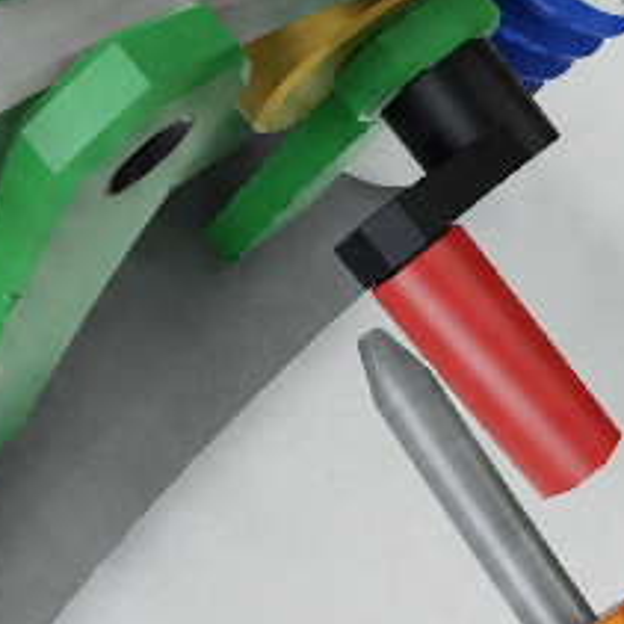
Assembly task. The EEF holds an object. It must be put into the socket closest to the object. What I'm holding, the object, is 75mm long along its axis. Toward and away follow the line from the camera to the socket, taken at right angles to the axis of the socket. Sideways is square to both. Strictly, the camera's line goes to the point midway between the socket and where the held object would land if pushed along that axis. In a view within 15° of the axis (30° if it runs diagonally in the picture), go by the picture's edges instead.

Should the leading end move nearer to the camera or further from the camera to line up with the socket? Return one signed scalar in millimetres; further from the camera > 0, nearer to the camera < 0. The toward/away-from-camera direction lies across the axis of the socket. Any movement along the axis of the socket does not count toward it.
-0.4
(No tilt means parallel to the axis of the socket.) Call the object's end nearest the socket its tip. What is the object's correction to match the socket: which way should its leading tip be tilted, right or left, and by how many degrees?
Left, 7 degrees
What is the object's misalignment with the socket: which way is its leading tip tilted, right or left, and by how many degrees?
Right, 7 degrees
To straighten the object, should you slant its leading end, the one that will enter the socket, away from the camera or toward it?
toward
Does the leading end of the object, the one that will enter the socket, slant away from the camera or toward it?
away
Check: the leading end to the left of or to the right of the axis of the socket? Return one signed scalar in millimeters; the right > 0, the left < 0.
5.0
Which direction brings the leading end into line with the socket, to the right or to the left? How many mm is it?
Left, 5.0 mm
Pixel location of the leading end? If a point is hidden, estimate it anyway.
[369, 336]
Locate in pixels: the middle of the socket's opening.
[149, 156]
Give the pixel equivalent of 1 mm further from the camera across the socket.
2.5
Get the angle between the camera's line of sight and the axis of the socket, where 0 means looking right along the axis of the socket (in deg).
76 degrees
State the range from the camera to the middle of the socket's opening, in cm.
8.4 cm
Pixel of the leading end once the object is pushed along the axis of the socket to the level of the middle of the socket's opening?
[193, 119]
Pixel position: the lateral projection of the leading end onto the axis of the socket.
[328, 373]
